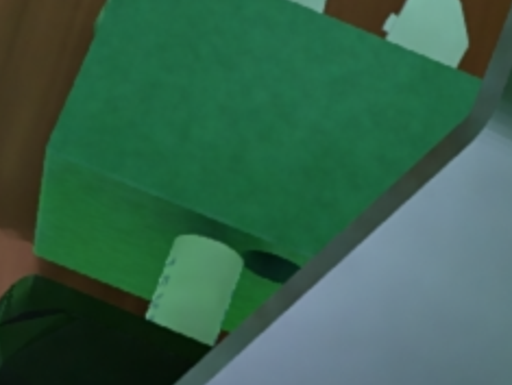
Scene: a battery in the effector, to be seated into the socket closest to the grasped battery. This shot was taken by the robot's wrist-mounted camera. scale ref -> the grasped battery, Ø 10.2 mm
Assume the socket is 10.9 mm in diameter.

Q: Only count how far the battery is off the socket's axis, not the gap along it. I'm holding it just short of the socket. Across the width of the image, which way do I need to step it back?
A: To the right.

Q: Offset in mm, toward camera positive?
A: 5.3 mm
